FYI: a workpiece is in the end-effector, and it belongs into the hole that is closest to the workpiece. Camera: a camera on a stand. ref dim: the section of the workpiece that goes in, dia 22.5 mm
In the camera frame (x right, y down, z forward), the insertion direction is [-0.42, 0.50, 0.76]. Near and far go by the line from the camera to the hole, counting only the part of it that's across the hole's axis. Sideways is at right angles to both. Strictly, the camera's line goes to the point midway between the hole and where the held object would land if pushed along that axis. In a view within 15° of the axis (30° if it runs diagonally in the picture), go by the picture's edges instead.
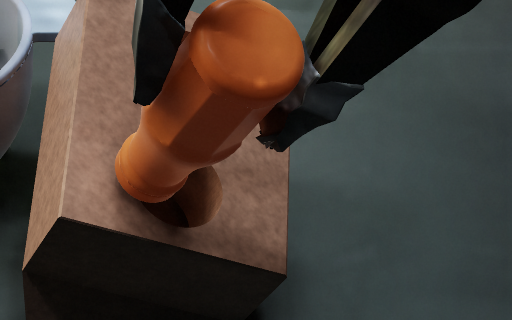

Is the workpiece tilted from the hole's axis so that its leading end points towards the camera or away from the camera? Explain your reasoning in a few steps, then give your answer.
If it were straight, the workpiece would be seen about 38° from end-on
It's seen about 33° from end-on
Its back end leans 38 - 33 = 5° towards the camera, so its leading end points away from the camera
Final answer: away
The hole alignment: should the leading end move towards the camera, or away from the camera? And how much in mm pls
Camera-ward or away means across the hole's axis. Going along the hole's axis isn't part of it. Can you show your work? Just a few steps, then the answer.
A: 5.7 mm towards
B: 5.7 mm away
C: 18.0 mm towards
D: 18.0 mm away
Leading end at (147, 171), hole at (178, 184)
Gap along the axis ≈ 3.4 mm
Pushed straight in, it lands at (142, 177)
Its miss has a component of 15.7 px towards the camera
Scale that way ≈ 2.74 px/mm
Offset = 15.7 / 2.74 = 5.7 mm
Final answer: B
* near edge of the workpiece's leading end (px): (128, 195)
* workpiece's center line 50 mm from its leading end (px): (214, 91)
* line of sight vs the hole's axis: 38 degrees
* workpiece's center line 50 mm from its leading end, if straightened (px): (217, 76)
